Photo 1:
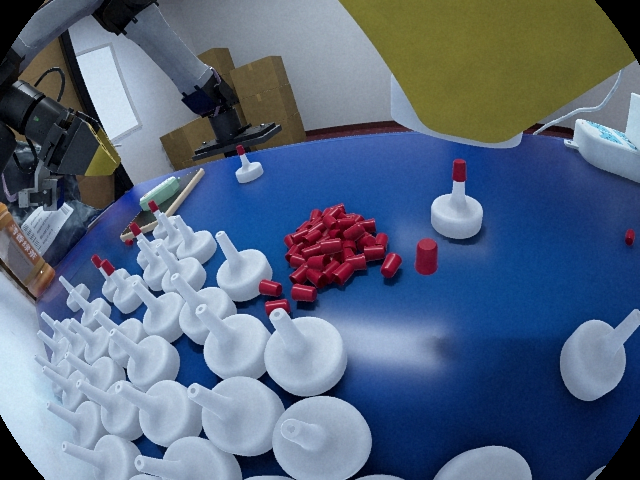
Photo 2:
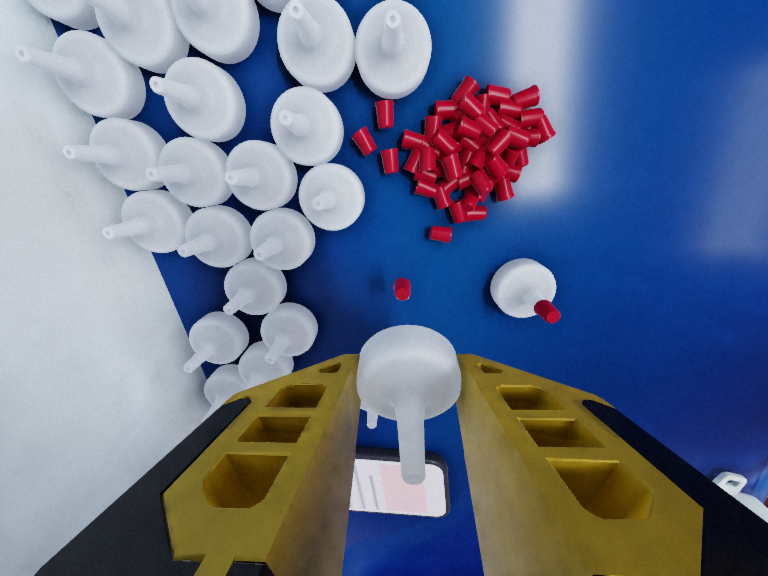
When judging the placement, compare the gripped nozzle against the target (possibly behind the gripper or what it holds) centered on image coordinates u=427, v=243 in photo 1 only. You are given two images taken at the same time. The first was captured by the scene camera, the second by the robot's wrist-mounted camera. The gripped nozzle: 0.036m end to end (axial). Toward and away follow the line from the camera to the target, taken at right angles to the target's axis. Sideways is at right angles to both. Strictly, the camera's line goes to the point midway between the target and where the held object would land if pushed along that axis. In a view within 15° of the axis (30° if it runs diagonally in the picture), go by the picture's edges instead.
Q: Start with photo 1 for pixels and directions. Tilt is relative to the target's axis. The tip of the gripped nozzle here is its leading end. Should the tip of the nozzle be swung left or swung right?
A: It should be swung right.

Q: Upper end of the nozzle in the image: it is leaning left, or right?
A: right

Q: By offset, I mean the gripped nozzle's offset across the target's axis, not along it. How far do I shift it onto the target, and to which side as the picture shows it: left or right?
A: 7.9 mm to the left

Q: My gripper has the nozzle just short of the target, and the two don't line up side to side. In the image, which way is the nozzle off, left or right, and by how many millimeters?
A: Right, 7.9 mm
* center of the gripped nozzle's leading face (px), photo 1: (456, 121)
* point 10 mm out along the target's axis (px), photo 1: (428, 218)
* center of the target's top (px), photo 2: (402, 294)
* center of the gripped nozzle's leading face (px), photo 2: (407, 362)
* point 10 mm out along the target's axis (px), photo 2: (403, 303)
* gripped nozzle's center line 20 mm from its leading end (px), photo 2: (410, 416)
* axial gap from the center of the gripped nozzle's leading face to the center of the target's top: 39.1 mm
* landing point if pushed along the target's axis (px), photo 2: (403, 310)
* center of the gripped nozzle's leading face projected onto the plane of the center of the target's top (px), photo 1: (451, 245)
